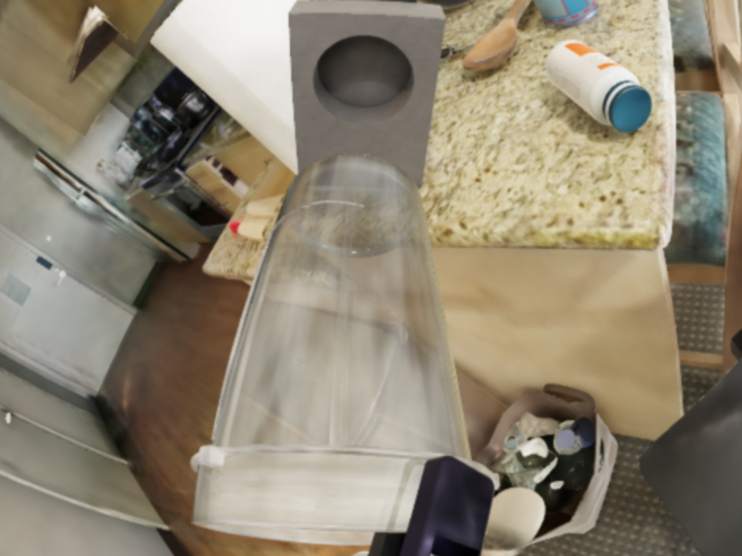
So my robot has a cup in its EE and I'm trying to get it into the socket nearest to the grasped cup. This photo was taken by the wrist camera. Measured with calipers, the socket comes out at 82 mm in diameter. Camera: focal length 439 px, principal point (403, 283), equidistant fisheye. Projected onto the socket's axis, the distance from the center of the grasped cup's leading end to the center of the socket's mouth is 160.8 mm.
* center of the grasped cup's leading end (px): (353, 205)
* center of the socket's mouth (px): (363, 81)
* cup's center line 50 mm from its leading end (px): (348, 282)
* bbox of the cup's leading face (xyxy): [287, 151, 421, 249]
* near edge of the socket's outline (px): (367, 35)
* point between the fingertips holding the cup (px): (444, 473)
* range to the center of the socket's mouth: 36.8 cm
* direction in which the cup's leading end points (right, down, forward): [-0.03, -0.80, 0.59]
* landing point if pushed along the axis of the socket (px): (363, 77)
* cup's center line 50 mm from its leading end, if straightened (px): (349, 280)
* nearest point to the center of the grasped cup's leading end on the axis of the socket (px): (353, 211)
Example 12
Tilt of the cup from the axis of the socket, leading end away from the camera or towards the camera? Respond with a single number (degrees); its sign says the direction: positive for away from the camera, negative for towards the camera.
-2
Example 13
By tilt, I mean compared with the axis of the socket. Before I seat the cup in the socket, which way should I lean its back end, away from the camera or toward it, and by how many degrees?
Toward the camera, by 2 degrees.
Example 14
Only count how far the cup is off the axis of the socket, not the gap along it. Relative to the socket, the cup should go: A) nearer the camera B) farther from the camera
B
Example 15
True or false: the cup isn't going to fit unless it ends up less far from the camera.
False
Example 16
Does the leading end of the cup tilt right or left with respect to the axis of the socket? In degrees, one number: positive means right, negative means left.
0
